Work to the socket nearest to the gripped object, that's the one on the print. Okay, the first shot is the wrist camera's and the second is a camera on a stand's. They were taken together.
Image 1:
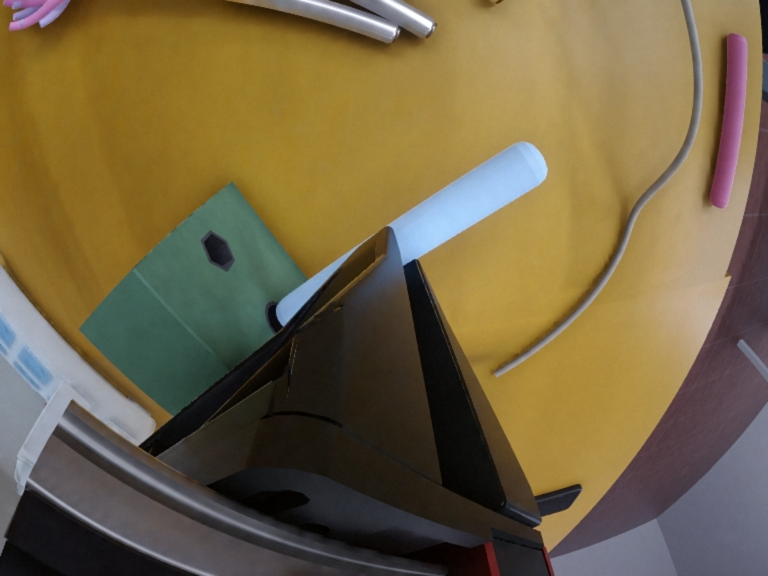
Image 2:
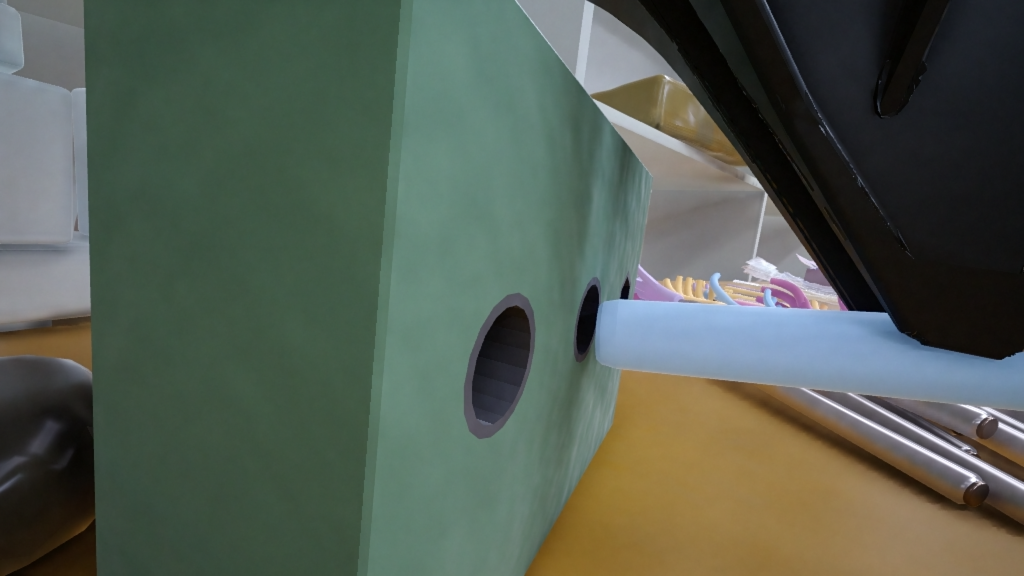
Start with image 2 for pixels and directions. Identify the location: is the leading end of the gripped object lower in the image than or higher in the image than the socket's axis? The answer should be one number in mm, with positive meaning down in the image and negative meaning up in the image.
2
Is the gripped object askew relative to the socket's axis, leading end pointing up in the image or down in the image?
Down
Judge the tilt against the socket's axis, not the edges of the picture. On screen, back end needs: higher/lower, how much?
Lower, 8°
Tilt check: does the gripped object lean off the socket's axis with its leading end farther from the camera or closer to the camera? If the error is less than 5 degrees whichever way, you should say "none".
Closer
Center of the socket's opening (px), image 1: (280, 321)
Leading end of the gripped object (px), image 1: (287, 317)
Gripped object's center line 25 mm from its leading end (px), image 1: (333, 286)
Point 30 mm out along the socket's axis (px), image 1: (345, 287)
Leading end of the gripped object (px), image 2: (598, 332)
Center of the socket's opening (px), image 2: (588, 319)
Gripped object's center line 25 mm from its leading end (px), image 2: (747, 343)
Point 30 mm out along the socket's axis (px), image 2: (768, 357)
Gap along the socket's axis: 2 mm
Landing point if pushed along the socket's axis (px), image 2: (586, 329)
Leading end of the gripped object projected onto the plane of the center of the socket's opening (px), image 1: (282, 319)
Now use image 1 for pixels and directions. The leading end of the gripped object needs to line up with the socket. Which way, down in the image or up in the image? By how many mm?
0 mm
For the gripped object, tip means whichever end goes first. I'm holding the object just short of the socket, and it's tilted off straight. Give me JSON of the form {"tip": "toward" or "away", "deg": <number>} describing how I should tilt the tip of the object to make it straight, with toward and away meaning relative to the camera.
{"tip": "toward", "deg": 9}
